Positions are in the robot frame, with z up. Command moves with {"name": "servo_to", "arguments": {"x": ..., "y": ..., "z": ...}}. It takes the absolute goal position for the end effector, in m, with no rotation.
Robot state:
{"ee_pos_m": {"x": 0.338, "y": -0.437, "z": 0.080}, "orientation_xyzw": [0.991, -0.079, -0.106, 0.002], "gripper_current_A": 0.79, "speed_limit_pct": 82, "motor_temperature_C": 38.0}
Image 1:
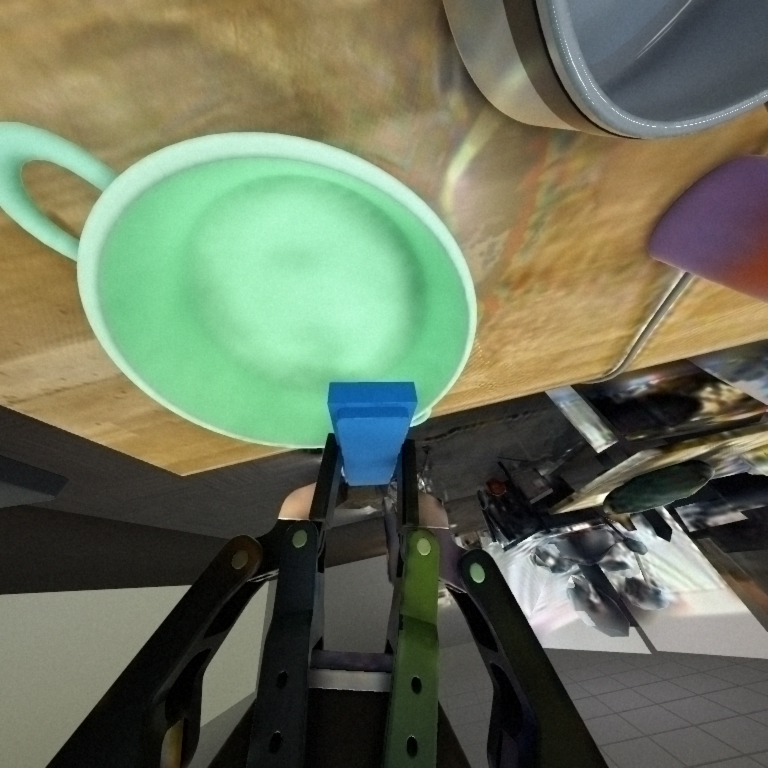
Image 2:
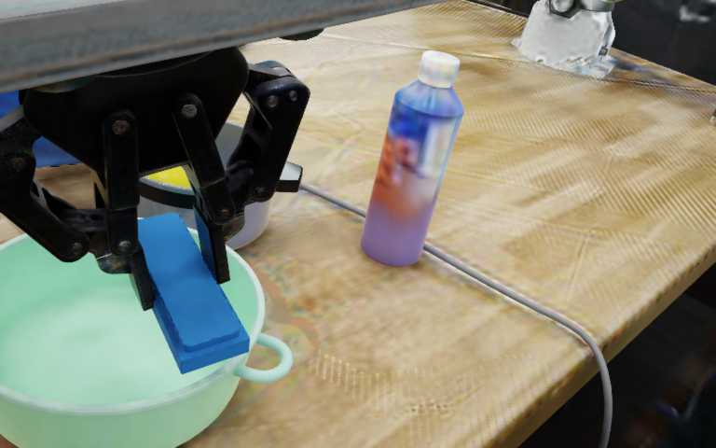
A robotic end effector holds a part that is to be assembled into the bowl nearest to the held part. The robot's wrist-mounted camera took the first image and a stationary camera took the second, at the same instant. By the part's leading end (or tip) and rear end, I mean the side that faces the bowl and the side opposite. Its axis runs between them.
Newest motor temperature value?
38.0 C
